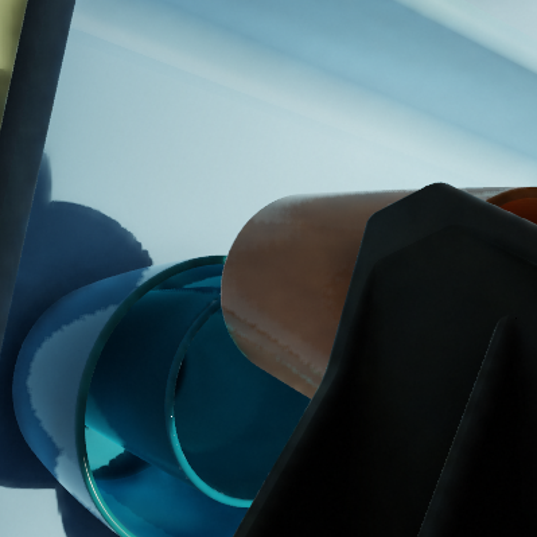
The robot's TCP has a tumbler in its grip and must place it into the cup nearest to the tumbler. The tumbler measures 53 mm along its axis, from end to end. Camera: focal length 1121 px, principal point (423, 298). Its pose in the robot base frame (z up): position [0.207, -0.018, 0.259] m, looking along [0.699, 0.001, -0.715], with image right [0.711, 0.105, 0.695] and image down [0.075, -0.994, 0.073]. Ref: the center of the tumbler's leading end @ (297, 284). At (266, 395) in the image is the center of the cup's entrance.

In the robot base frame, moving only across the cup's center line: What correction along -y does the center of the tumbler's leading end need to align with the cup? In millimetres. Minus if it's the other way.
20.7
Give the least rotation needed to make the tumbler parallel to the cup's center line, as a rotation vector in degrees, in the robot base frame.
[-5, 2, 0]
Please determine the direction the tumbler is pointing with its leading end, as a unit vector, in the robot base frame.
[0.04, 0.09, -1.00]
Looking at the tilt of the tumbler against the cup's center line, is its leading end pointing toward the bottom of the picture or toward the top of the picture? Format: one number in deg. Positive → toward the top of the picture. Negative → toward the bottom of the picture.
5.2
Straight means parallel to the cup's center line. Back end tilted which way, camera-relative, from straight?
Toward the camera.
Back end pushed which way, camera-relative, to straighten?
Away from the camera.
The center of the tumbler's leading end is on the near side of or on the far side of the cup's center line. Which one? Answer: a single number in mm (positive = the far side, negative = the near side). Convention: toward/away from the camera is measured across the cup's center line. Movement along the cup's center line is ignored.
-9.8
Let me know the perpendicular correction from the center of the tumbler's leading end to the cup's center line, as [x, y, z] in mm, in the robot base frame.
[8.1, -20.7, 0.0]
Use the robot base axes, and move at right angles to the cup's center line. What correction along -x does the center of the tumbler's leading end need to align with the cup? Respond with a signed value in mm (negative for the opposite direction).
-8.1
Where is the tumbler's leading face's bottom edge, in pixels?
(276, 373)
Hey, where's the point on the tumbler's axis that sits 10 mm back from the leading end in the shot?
(332, 293)
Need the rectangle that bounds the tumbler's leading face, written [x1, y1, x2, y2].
[217, 192, 368, 373]
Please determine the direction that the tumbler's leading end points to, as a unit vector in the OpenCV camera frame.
[-0.66, -0.16, 0.74]
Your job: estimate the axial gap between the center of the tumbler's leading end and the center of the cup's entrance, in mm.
16.0 mm
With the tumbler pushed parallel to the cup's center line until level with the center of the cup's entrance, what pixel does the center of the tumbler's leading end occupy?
(241, 278)
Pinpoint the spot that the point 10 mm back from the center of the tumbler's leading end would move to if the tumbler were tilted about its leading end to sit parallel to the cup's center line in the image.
(335, 288)
